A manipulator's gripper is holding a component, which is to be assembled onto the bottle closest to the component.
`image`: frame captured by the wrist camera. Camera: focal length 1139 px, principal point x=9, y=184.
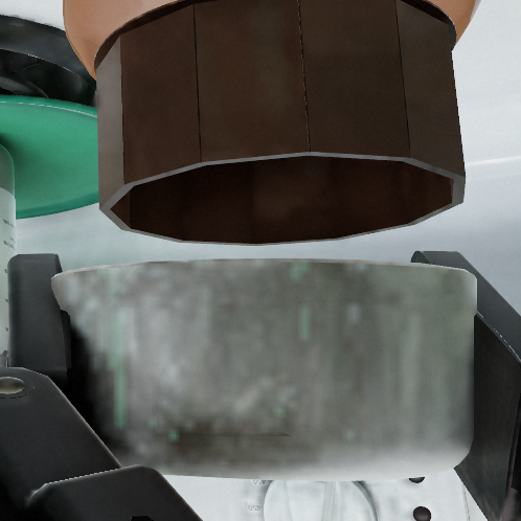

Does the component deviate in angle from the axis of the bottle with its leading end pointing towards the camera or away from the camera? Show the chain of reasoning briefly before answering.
If it were straight, the component would be seen about 79° from end-on
It's seen about 85° from end-on
Its rear end leans 85 - 79 = 6° away from the camera, so its leading end points towards the camera
So: towards
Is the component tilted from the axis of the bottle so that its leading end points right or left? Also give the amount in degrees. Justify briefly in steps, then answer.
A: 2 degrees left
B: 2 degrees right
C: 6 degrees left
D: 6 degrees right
Leading end at x=255, y=278
20 mm back along its center line: x=259, y=432
If it were straight, that would be at x=263, y=432
The difference has a component of 4.8 px left
At about 7.96 px/mm, that's 4.8 / 7.96 = 0.6 mm
Its rear end leans asin(0.6 / 20) = 2° that way, so its leading end points right
So: B
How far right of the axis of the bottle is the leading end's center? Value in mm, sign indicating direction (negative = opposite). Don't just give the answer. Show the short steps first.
Leading end at x=255, y=278, bottle at x=279, y=206
Gap along the axis ≈ 9.5 mm
Pushed straight on, it lands at x=251, y=208
Its miss has a component of 27.7 px left
Scale that way ≈ 7.63 px/mm
Offset = 27.7 / 7.63 = 3.6 mm
So: -3.6
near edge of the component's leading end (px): x=250, y=257
